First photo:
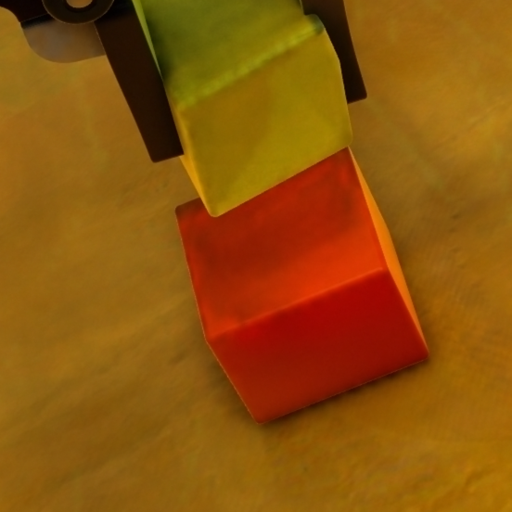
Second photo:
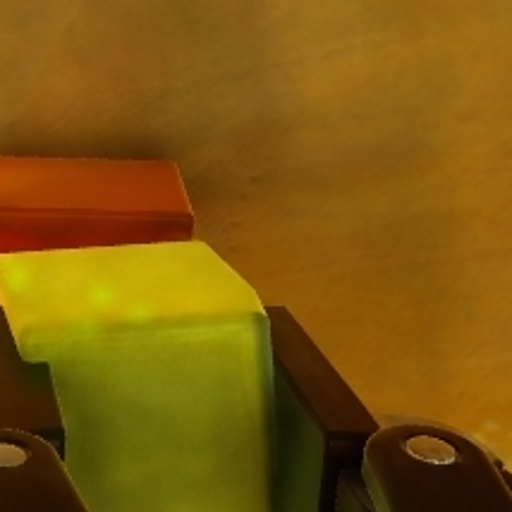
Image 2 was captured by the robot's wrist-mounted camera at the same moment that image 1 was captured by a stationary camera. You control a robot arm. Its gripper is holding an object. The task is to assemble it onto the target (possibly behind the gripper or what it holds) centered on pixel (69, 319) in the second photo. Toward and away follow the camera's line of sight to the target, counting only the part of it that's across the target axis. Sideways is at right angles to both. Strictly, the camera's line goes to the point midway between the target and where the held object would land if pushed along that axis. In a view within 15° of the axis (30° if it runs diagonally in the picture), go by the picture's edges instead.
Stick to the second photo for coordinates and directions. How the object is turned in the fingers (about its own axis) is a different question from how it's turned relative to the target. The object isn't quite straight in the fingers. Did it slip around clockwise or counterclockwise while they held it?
It slipped around counterclockwise, 9 degrees.
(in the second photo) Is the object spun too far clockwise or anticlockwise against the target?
anticlockwise
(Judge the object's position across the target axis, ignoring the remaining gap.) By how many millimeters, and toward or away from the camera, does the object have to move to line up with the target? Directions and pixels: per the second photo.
5 mm away from the camera.
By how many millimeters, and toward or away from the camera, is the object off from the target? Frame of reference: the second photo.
5 mm toward the camera.
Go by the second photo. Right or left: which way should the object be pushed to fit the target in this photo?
It should be pushed to the left.
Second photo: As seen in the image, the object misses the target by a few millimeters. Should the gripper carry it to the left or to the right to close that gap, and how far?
To the left, 5 mm
